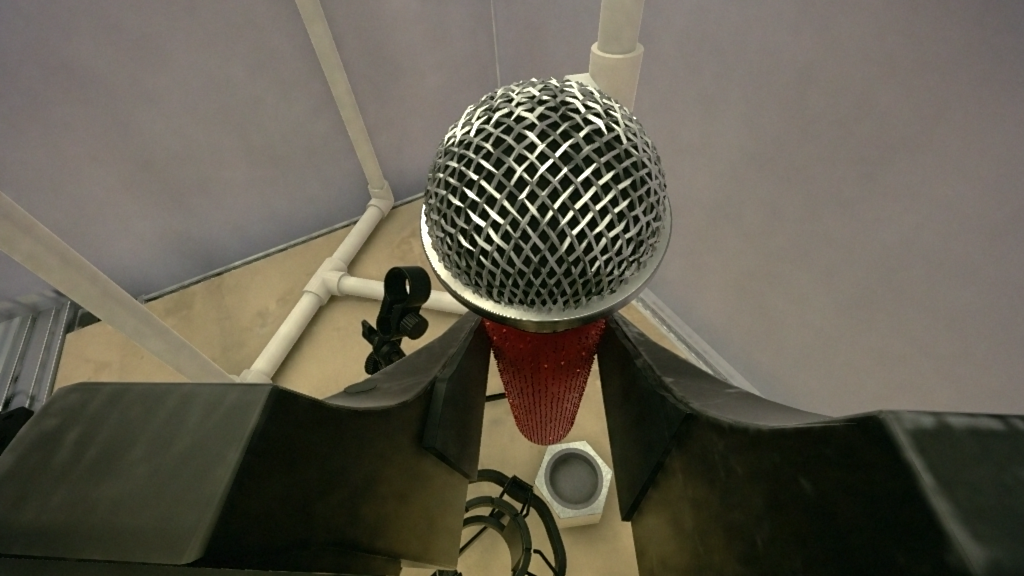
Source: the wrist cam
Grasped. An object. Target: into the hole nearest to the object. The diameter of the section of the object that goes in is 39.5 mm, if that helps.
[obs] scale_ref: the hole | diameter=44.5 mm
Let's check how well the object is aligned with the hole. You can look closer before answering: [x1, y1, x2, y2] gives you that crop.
[380, 150, 780, 550]
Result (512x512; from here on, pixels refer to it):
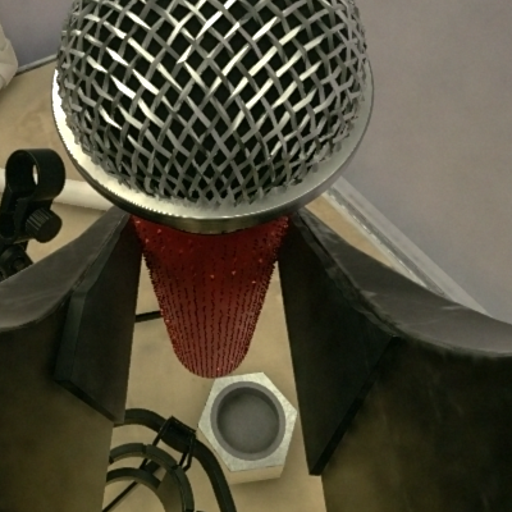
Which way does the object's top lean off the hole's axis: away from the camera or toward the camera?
Toward
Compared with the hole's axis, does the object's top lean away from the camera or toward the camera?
Toward
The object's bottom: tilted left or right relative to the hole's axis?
Left
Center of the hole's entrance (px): [247, 419]
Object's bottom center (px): [210, 339]
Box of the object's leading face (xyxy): [173, 303, 247, 378]
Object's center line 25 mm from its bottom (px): [210, 328]
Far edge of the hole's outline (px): [248, 386]
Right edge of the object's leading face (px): [247, 343]
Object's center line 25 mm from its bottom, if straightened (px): [209, 318]
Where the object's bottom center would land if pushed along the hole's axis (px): [212, 418]
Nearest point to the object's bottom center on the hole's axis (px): [258, 340]
